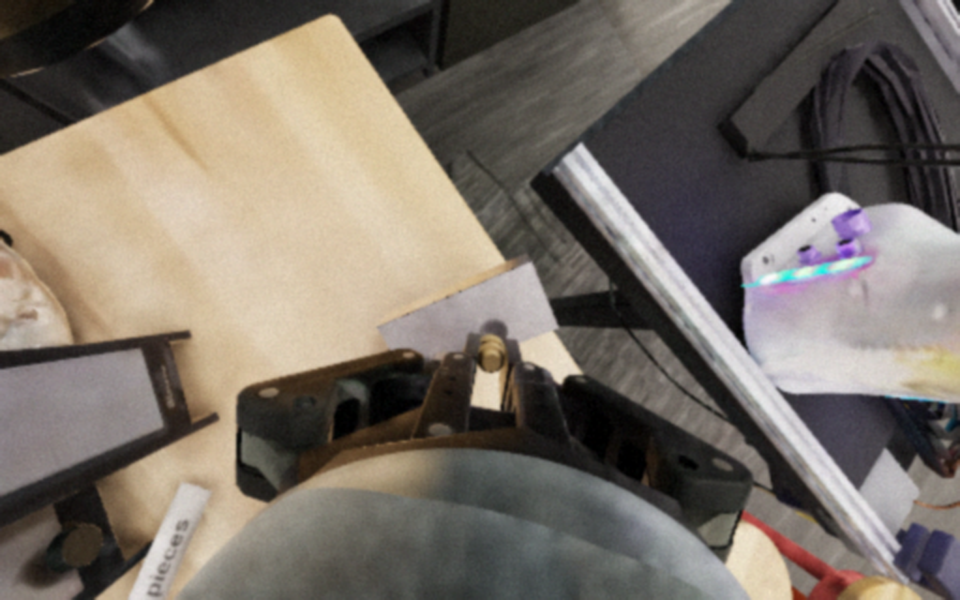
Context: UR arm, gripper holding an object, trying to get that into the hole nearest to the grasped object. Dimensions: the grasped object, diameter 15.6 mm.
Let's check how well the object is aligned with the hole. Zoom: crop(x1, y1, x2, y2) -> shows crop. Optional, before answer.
crop(390, 260, 580, 450)
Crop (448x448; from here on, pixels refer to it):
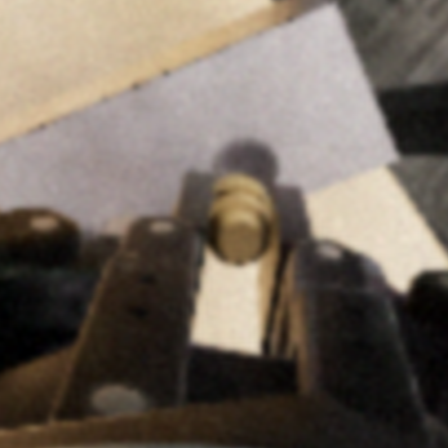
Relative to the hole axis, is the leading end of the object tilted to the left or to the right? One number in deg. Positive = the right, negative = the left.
-2
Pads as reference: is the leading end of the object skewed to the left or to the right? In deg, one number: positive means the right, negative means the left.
-2
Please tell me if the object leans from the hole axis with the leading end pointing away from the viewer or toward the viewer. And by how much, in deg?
away, 12 deg
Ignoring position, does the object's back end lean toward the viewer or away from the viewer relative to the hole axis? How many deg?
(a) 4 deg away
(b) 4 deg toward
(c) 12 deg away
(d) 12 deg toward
d
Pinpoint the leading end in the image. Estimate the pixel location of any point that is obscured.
(235, 208)
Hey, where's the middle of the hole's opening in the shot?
(245, 168)
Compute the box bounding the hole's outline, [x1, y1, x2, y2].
[212, 137, 278, 199]
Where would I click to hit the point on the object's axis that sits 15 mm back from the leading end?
(237, 228)
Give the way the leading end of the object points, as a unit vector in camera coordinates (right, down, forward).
[0.00, -0.12, 0.99]
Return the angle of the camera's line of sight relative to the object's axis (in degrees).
15 deg
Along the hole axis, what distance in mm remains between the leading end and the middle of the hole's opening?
Hard to tell at this size: about 15 to 35 mm. A closer look would settle it.
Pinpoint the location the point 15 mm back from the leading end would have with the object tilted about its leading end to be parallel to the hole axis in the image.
(236, 242)
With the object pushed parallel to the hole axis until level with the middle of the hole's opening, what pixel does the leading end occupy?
(235, 170)
